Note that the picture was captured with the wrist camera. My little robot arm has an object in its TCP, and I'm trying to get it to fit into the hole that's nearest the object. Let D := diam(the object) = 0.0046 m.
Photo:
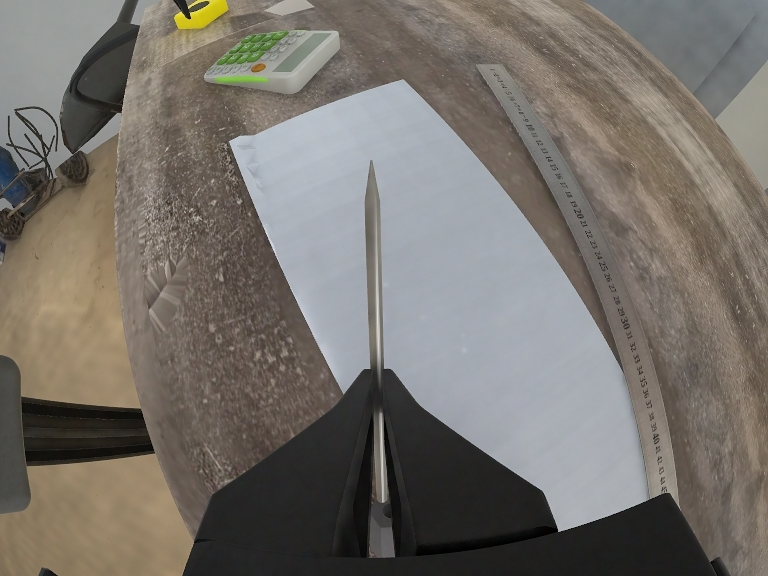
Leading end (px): x=382, y=499
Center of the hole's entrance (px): x=393, y=510
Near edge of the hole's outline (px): x=393, y=518
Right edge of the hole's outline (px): x=404, y=510
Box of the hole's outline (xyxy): [382, 502, 403, 518]
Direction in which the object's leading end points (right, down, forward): [0.02, 0.97, 0.26]
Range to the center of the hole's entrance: 16.7 cm
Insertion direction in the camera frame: [0.01, 0.97, 0.26]
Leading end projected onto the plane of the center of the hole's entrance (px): x=382, y=515
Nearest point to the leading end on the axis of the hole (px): x=393, y=494

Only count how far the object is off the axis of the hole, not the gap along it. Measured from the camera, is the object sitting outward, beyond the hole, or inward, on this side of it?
Inward

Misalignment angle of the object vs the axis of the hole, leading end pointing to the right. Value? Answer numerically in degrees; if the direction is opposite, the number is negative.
1

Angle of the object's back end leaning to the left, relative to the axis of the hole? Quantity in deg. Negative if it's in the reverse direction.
1
